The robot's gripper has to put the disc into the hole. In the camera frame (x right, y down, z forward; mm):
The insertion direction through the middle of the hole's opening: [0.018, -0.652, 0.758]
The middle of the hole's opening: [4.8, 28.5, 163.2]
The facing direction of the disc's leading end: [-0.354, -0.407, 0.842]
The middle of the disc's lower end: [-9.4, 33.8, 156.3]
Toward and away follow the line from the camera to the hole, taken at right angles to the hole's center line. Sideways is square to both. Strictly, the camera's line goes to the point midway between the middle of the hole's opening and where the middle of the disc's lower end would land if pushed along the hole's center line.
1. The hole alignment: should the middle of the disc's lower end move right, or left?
right
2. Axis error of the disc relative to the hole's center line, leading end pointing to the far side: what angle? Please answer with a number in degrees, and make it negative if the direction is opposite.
16
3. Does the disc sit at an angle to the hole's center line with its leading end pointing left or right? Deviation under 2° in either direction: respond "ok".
left
